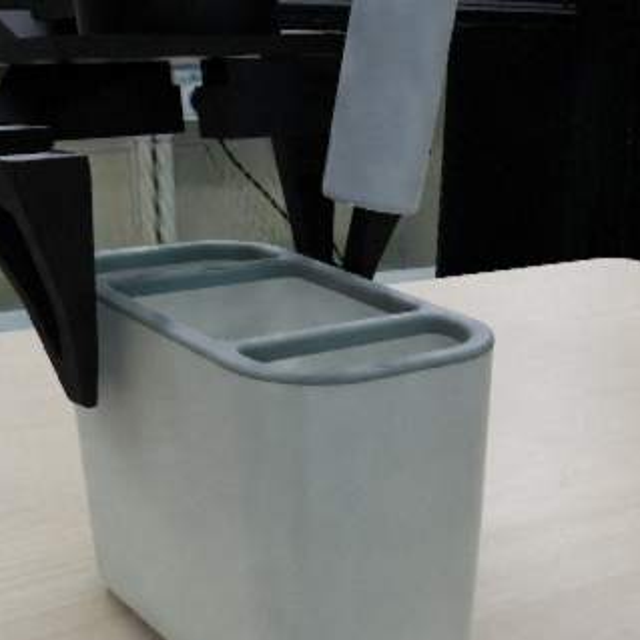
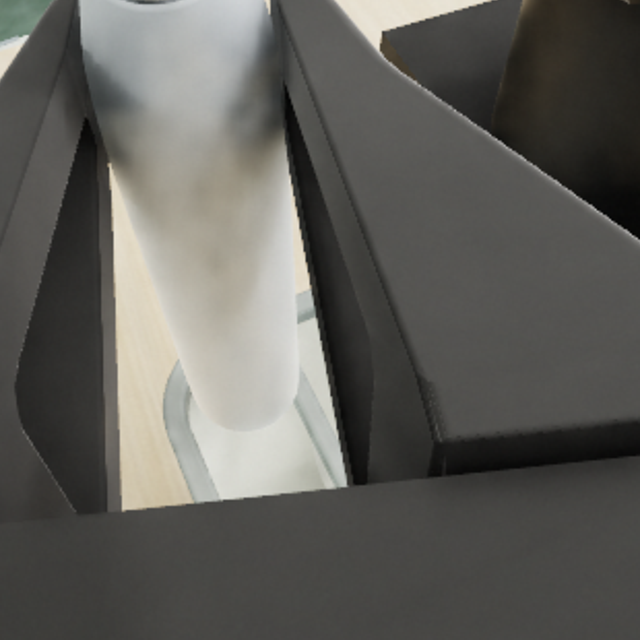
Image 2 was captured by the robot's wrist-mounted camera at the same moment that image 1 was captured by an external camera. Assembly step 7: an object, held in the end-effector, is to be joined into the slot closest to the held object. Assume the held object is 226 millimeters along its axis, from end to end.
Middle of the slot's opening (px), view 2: (258,447)
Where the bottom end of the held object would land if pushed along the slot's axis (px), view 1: (368,341)
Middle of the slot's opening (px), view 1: (370,341)
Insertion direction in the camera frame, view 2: [0.13, 0.54, 0.83]
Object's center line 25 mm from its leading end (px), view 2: (238,346)
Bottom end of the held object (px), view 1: (369,204)
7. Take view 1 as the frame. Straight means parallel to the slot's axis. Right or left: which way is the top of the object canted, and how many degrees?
Right, 10 degrees
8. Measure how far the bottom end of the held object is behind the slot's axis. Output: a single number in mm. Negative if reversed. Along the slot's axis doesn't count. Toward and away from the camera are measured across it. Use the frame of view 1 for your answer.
-0.1
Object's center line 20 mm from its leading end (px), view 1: (383,123)
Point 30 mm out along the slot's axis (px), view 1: (371,227)
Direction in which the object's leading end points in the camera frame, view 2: [0.09, 0.38, 0.92]
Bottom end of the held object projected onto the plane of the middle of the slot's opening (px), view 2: (258,446)
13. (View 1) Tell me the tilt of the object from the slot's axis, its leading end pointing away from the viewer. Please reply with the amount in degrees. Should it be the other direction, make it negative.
-4
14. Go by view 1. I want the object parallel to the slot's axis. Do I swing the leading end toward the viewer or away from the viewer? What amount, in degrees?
Away, 4°
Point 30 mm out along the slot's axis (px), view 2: (247,395)
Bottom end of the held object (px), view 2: (245,382)
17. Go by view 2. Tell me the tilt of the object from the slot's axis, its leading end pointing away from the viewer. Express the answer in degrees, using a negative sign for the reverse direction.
11
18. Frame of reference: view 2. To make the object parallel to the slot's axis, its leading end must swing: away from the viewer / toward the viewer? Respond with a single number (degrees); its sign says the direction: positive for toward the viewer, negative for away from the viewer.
11
